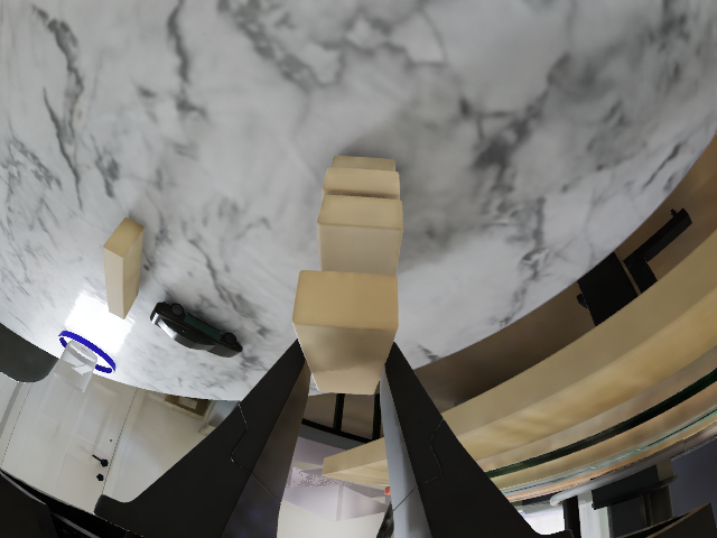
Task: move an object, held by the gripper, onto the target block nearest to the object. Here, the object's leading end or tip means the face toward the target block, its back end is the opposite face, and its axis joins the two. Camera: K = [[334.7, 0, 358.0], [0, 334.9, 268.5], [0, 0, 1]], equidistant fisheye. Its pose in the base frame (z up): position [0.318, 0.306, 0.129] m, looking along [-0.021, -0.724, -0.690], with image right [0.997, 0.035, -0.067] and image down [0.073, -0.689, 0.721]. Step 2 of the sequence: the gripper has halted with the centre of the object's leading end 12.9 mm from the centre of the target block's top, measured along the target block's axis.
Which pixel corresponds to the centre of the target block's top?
(356, 305)

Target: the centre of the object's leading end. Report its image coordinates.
(348, 330)

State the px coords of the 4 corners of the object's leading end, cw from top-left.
(298, 267), (398, 273), (375, 363), (320, 360)

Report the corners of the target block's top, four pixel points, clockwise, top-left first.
(314, 222), (405, 228), (382, 356), (325, 352)

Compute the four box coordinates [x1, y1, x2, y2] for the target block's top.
[314, 222, 405, 356]

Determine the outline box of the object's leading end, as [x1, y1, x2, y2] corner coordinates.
[298, 267, 398, 363]

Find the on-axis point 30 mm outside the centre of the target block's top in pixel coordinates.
(349, 381)

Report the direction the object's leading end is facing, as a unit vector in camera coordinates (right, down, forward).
[0.05, -0.84, 0.54]

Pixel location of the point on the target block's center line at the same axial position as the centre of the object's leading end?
(353, 335)

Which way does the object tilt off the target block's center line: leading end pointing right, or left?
Left

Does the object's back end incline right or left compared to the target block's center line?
Right

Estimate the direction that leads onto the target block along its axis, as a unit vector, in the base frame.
[0.00, 0.00, -1.00]

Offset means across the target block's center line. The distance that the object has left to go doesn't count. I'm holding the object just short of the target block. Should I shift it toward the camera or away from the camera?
I should shift it away from the camera.

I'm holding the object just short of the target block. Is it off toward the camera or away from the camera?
It's off toward the camera.

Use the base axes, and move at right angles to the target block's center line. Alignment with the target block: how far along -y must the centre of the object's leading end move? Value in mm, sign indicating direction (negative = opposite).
3

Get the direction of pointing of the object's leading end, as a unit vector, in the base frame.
[-0.03, 0.19, -0.98]

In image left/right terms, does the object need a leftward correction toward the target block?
No

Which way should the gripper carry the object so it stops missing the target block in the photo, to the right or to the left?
It should carry it to the right.

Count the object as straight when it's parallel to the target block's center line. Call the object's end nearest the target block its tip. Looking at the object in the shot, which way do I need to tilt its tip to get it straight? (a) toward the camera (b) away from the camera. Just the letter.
b

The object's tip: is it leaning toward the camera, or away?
toward

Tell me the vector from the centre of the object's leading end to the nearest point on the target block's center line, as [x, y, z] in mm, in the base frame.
[1.8, -2.9, 0.0]
